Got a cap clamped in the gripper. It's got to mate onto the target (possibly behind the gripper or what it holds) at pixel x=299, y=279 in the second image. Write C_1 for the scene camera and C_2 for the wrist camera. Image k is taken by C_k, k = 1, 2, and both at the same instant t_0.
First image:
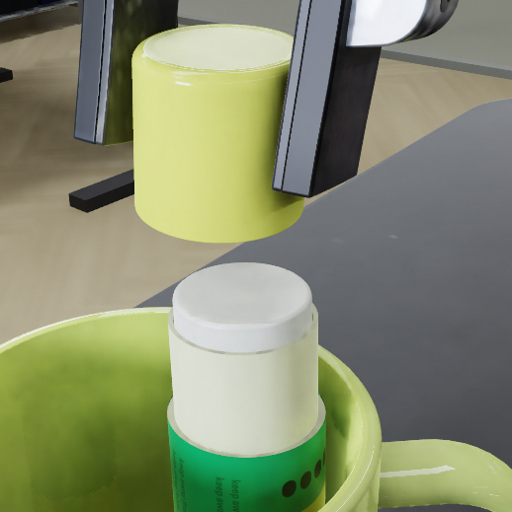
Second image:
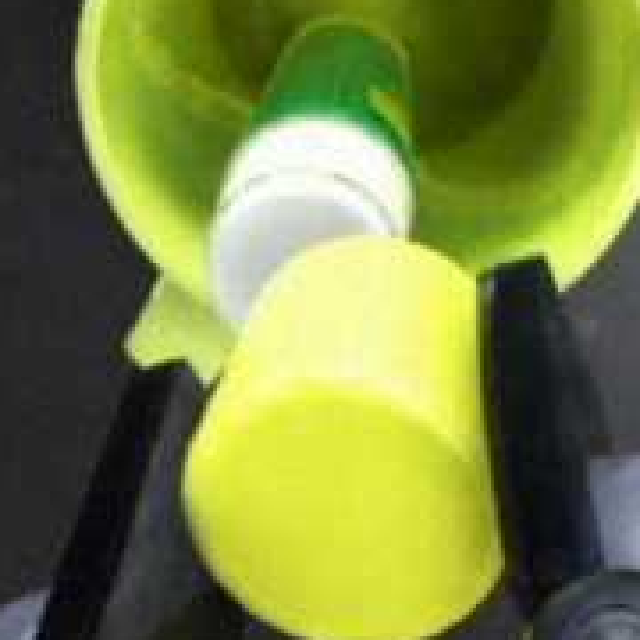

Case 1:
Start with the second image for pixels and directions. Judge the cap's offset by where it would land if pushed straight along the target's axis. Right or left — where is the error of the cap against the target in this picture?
Right
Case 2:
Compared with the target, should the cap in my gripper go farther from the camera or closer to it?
It should go closer to the camera.
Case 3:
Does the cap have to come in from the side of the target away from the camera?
Yes
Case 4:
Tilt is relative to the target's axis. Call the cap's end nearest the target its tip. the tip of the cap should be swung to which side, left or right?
left
